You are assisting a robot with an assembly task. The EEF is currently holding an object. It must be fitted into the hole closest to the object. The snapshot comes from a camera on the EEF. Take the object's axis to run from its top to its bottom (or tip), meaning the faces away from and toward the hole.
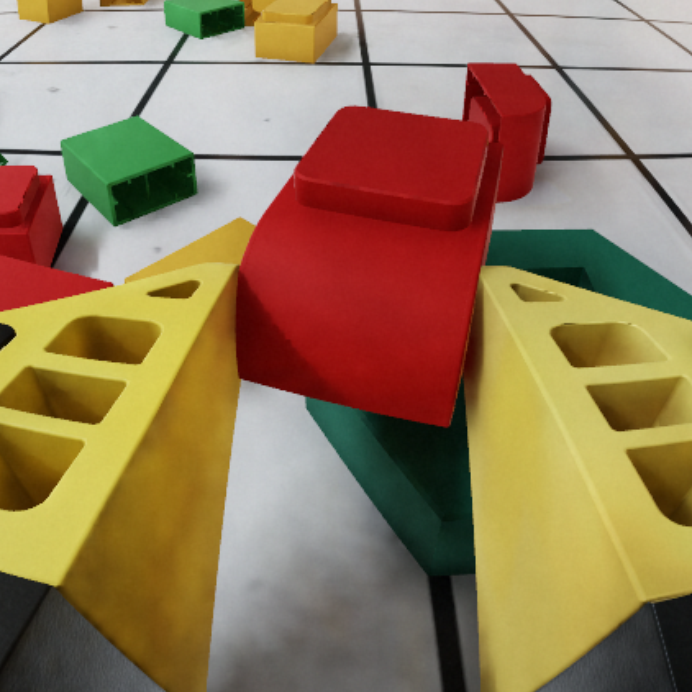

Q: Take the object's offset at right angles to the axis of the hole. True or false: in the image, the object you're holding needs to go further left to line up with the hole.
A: False

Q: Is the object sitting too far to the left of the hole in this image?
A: Yes

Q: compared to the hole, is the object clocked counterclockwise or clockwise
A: clockwise

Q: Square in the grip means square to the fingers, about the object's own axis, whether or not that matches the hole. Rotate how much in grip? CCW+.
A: +15°

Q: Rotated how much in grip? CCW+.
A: -15°

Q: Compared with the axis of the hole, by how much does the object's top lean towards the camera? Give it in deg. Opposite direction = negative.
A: 1

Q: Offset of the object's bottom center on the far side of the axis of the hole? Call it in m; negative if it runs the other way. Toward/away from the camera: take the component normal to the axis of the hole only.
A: -0.0201

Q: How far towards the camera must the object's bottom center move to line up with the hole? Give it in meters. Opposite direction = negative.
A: -0.0201

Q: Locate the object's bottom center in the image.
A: [379, 297]

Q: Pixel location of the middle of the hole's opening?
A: [540, 339]

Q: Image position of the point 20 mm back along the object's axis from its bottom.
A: [384, 195]

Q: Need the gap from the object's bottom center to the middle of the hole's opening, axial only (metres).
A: 0.0221 m

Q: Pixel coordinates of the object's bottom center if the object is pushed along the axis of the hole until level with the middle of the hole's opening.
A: [373, 387]

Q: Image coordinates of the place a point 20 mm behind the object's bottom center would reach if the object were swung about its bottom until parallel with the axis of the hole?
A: [385, 194]
